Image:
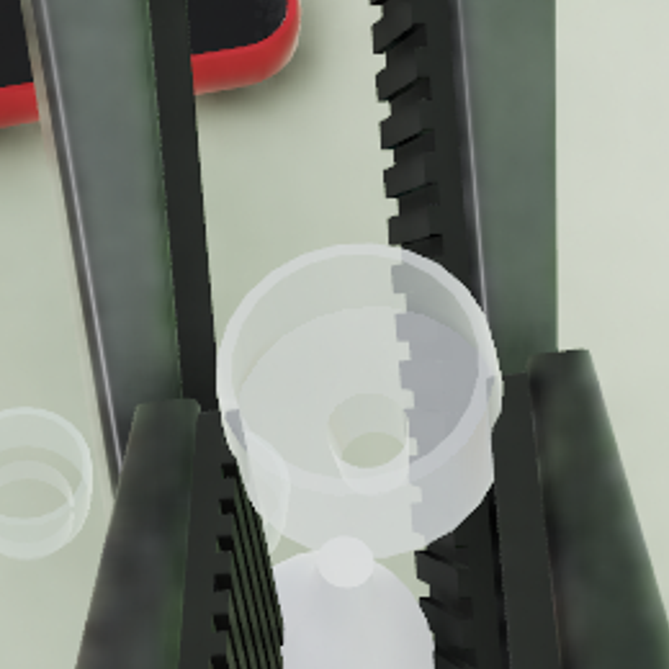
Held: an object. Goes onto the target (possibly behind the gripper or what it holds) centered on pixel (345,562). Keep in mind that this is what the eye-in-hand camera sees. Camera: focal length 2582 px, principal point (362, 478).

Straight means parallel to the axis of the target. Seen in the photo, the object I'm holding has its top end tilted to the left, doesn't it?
Yes
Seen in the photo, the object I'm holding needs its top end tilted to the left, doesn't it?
No
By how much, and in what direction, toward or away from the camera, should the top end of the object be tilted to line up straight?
5.6° away from the camera
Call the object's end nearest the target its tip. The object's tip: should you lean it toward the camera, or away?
toward
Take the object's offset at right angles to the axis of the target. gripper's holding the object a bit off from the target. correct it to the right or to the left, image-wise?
to the left
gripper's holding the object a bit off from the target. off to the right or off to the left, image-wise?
to the right
